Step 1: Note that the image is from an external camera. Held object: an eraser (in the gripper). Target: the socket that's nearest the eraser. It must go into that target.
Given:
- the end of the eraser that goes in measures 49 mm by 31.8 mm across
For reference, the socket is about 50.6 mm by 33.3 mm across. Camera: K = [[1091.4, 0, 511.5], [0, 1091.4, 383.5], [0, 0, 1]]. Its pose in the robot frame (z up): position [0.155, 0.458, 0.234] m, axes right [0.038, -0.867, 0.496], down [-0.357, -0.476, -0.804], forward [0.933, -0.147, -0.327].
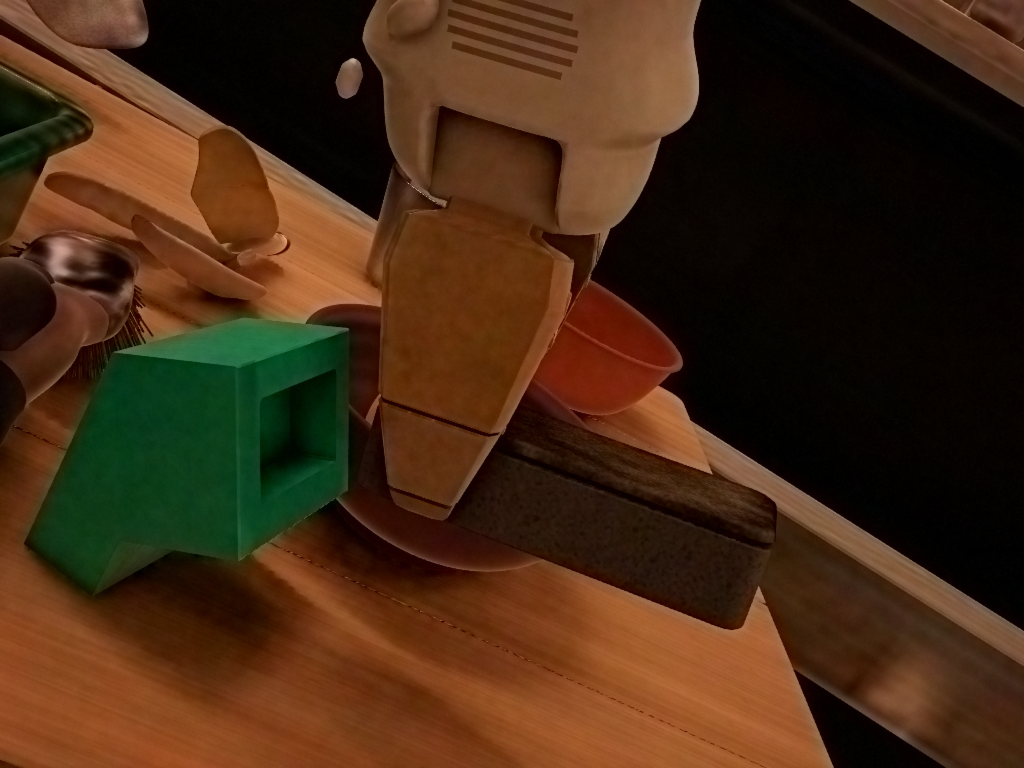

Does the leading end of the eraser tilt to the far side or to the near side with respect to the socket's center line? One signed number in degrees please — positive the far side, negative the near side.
-7
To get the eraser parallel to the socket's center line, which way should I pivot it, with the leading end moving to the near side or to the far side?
far side
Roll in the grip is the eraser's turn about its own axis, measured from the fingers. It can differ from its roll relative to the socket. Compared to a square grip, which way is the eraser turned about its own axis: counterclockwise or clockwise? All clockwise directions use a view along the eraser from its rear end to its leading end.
clockwise
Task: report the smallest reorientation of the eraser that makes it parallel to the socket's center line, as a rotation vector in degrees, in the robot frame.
[-14, 3, -3]
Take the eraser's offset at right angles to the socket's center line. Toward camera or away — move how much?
13.5 mm toward the camera.
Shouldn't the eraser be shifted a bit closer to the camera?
Yes
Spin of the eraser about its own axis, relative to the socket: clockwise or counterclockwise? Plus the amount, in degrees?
4° clockwise
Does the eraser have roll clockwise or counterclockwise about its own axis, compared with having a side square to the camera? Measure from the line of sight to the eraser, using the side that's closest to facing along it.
counterclockwise
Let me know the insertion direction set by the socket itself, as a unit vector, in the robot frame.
[0.27, 0.83, -0.48]
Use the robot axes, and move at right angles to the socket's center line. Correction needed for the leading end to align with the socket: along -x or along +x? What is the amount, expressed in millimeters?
14.3 mm -x
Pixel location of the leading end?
(389,424)
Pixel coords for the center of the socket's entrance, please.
(300,432)
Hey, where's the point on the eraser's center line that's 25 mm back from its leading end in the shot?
(458,450)
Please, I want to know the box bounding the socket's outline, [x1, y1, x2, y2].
[259, 368, 336, 504]
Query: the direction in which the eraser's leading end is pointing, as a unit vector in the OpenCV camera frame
[-0.93, -0.33, 0.18]
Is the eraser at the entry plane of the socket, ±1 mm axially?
no
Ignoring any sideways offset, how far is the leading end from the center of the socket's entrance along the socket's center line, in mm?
24.7 mm
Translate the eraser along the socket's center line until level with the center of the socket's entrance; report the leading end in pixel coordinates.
(322,415)
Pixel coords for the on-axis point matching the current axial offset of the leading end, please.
(370,441)
